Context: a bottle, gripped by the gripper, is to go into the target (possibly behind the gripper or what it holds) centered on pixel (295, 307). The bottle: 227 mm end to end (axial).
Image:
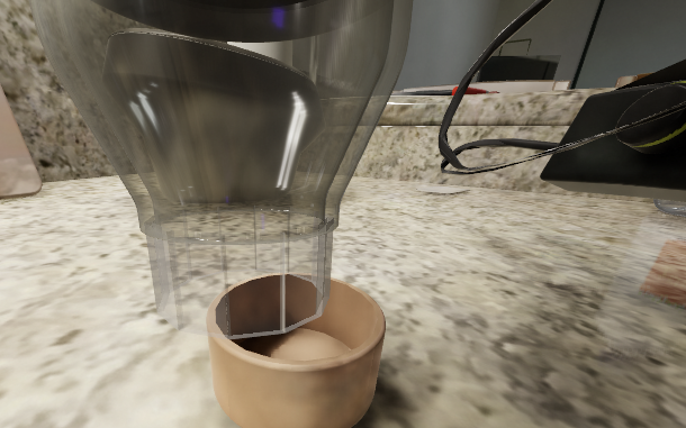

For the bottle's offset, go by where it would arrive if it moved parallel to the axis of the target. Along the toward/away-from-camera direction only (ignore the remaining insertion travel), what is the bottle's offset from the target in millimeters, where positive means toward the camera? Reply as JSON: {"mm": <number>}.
{"mm": 4.0}
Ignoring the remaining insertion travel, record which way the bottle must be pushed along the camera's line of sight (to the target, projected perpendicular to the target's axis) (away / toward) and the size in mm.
Away, 4.0 mm
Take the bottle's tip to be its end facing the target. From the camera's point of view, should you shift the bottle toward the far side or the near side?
The far side
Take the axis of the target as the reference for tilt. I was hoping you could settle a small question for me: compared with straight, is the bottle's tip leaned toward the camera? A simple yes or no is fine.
Yes
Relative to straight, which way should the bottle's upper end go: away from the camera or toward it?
Its upper end should go toward the camera.
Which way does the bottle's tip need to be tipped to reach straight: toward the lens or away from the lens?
Away from the lens, by 5.3°.
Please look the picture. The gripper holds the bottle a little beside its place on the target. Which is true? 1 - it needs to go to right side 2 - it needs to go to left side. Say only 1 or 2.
1
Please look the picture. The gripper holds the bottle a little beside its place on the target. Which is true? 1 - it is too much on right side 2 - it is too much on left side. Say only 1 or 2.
2
